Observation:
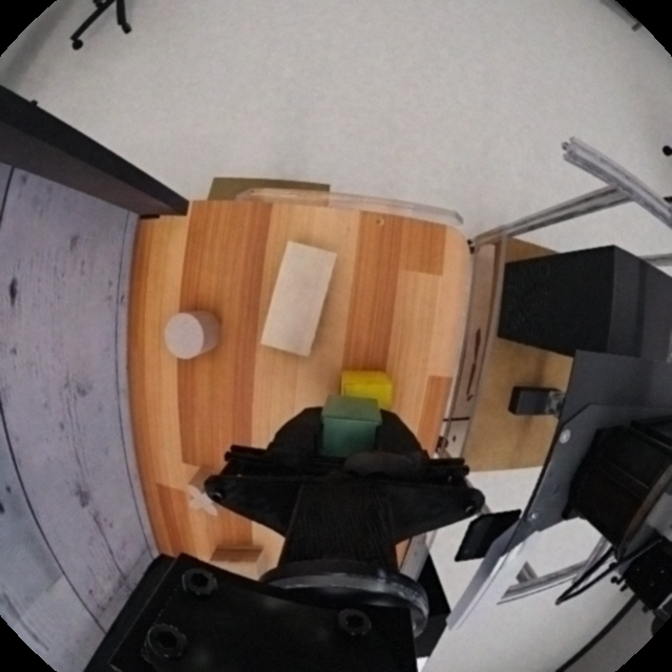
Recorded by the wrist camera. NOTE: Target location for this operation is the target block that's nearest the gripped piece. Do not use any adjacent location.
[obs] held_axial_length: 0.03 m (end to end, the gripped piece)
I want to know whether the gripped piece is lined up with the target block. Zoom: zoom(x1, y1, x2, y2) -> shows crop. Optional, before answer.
zoom(280, 330, 440, 490)
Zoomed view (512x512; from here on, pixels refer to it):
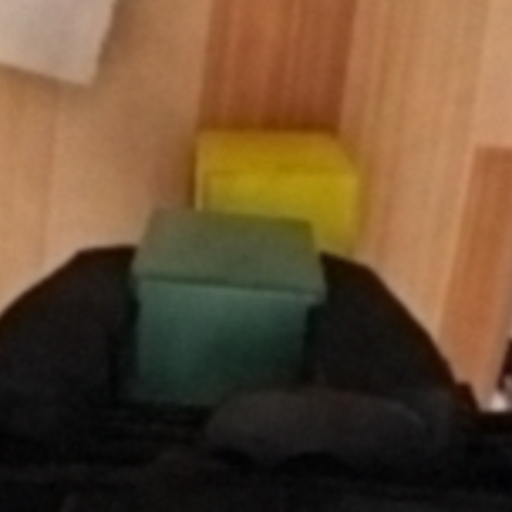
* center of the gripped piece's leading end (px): (223, 285)
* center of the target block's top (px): (279, 244)
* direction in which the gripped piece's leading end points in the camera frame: [0.07, -0.14, 0.99]
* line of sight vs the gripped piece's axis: 24 deg
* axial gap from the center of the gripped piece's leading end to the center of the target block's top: 10.2 mm
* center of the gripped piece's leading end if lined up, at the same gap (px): (285, 264)
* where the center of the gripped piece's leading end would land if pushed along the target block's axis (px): (220, 264)
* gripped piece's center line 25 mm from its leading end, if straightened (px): (232, 349)
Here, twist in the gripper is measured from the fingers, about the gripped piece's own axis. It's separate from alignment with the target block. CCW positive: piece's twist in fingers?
-3°
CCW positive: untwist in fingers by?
+3°
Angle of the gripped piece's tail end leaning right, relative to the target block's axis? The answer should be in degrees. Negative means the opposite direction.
-5
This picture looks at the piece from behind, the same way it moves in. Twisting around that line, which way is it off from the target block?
Clockwise.
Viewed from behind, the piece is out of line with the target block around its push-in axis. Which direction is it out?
Clockwise
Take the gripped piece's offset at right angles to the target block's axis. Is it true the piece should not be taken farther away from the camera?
Yes
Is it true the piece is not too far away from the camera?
No
